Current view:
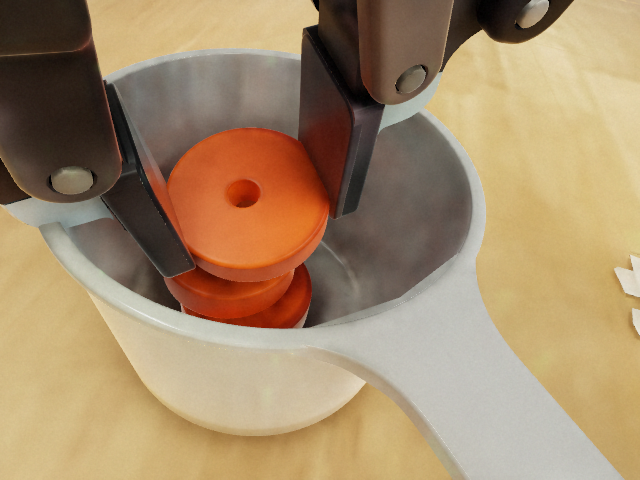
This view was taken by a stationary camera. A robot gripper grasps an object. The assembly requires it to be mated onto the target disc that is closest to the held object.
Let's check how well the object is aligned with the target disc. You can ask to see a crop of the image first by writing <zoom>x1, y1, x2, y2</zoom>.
<zoom>110, 110, 390, 390</zoom>
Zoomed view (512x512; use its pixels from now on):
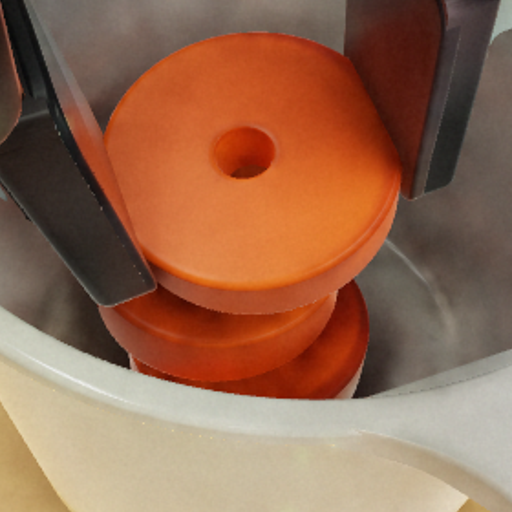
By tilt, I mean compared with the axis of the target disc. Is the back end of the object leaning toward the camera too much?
Yes
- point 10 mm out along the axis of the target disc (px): [220, 190]
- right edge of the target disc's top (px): [345, 242]
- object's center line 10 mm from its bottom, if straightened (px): [263, 130]
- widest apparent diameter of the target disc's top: 257 px
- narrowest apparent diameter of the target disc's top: 192 px
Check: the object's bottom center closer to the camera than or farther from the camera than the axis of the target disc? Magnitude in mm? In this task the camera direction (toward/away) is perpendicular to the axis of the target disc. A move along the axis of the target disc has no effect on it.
2.0 mm closer
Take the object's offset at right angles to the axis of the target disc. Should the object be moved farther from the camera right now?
Yes
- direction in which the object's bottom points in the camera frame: [-0.06, 0.41, 0.91]
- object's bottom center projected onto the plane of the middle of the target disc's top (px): [256, 249]
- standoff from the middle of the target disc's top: 13.1 mm
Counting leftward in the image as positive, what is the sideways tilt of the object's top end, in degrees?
7°
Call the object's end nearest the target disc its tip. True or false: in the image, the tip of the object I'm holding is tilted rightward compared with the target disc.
True
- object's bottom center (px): [260, 186]
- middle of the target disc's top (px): [220, 238]
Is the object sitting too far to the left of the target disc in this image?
No
